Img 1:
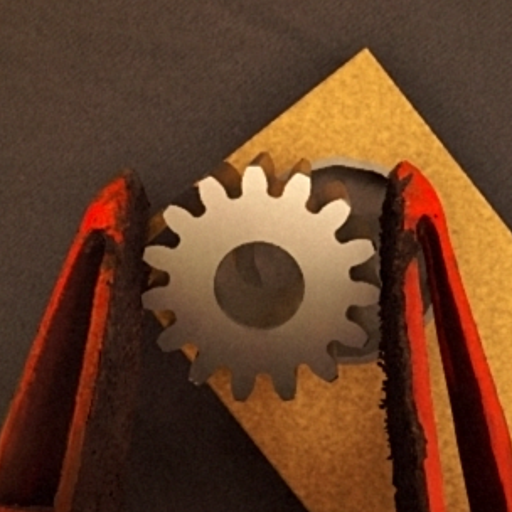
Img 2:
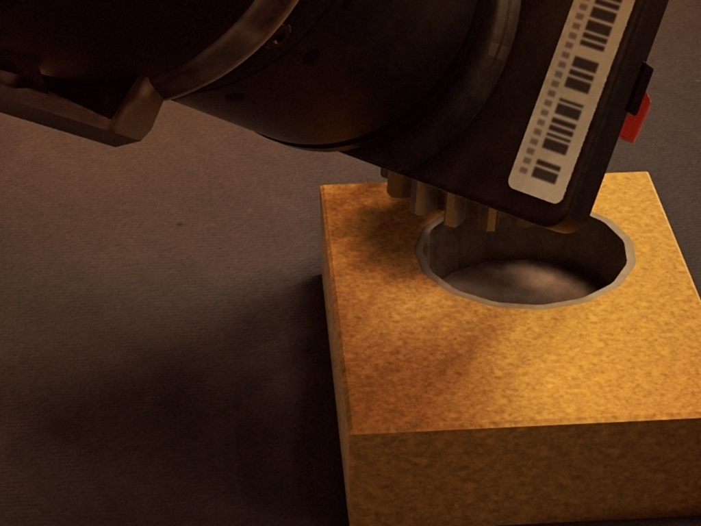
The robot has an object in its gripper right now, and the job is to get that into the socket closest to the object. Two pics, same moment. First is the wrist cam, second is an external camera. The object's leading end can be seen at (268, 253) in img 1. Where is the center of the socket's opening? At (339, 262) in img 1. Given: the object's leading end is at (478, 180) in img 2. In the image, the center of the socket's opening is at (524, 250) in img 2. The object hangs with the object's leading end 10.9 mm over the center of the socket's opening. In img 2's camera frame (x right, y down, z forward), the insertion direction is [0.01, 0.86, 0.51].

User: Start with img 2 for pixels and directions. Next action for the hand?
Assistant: Swing the object's rear end 3° left, pivoting on its leading end. Move the object 0.0105 m right and 0.0109 m to the near side. Then push it straight in.
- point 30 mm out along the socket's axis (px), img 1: (334, 302)
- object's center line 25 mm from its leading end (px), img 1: (259, 285)
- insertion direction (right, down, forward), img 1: [0.12, -0.10, 0.99]
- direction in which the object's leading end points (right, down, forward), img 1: [0.06, -0.09, 0.99]
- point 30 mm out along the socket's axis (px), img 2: (529, 125)
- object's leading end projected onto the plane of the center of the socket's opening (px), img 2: (477, 224)
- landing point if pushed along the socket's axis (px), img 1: (274, 242)

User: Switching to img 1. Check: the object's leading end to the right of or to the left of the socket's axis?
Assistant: left

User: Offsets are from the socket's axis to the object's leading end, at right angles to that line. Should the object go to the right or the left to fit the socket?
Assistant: It should go to the right.
